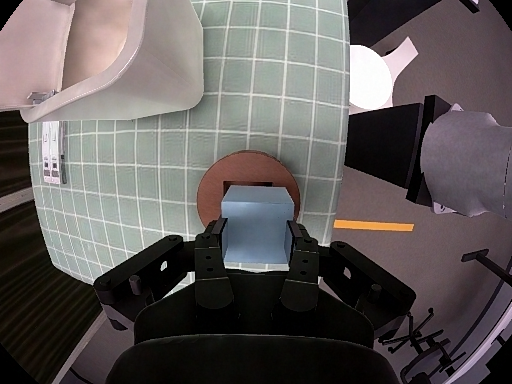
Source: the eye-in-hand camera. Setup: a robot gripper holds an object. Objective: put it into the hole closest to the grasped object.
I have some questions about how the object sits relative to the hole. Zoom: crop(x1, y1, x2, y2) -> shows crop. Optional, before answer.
crop(180, 140, 310, 270)
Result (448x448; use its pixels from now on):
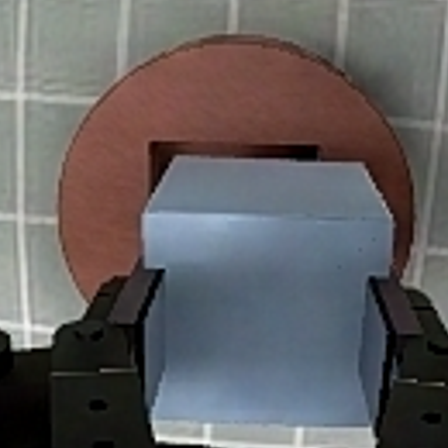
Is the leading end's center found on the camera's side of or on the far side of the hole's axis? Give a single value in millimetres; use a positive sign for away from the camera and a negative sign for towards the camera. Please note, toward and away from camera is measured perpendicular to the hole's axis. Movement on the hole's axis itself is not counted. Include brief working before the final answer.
Leading end at [265, 246], hole at [234, 224]
Gap along the axis ≈ 34.7 mm
Pushed straight in, it lands at [265, 209]
Its miss has a component of 16.9 px towards the camera
Scale that way ≈ 2.91 px/mm
Offset = 16.9 / 2.91 = 5.8 mm
Final answer: -5.8
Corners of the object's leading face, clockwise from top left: [174, 155], [363, 162], [349, 330], [173, 323]
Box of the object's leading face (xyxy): [173, 155, 363, 330]
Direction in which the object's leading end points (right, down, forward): [0.01, -0.25, 0.97]
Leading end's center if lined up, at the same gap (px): [229, 263]
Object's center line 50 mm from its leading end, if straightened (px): [265, 327]
